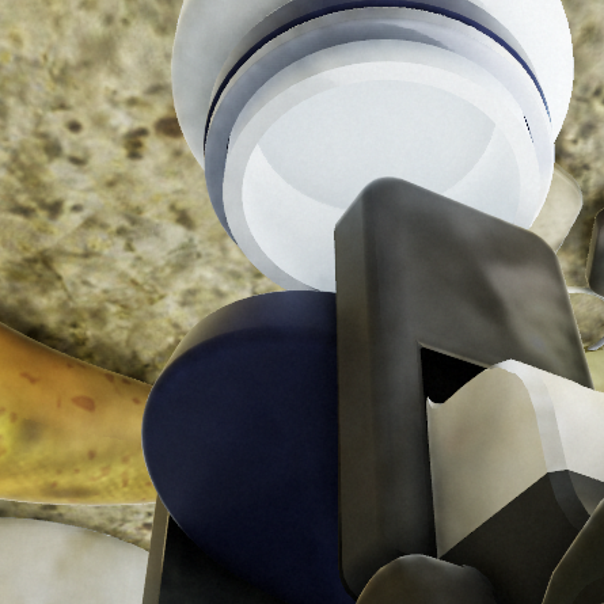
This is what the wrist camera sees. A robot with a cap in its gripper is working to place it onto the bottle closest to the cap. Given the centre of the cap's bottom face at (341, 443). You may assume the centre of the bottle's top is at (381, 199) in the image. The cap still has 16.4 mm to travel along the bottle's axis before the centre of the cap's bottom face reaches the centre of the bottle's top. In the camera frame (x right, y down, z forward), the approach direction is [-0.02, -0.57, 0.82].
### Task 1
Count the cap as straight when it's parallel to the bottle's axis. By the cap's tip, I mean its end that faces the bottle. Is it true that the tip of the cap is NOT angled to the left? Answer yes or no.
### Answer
yes

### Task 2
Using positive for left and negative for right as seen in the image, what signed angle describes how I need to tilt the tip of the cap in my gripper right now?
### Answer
15.7°

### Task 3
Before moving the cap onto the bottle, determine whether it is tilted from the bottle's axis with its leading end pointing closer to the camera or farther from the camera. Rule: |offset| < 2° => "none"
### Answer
farther

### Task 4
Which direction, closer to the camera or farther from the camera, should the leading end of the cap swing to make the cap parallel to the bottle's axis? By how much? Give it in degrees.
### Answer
closer, 6.4°

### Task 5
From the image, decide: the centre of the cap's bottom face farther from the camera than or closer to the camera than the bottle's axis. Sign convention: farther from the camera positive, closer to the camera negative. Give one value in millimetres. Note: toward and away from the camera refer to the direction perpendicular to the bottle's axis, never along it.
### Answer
18.2

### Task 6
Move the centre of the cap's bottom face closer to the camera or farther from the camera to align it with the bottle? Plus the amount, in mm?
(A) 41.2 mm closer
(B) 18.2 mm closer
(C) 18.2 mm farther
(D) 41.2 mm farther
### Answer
B

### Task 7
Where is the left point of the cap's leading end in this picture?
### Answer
(166, 413)

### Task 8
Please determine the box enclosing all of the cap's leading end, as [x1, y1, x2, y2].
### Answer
[164, 288, 535, 573]

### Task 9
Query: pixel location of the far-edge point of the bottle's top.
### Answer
(384, 313)

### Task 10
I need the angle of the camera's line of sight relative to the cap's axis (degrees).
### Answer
48.9°

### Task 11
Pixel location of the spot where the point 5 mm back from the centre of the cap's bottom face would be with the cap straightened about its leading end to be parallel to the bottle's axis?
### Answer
(342, 486)

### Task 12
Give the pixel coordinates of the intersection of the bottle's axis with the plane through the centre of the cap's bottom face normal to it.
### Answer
(390, 312)

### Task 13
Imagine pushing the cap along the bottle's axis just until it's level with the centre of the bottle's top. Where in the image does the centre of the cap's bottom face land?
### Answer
(339, 324)
